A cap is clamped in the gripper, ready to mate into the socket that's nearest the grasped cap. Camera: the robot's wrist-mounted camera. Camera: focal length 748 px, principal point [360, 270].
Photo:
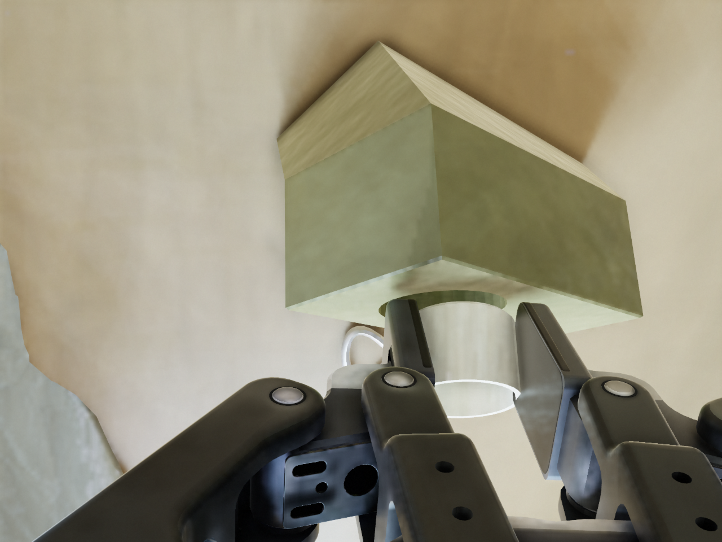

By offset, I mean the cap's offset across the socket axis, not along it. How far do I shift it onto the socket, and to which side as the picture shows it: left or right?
3.6 mm to the left
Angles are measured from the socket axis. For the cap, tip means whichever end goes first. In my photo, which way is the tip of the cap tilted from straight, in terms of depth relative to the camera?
Away from the camera
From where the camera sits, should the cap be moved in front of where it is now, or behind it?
behind
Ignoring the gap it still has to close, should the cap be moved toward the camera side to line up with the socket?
No
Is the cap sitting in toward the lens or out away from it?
in
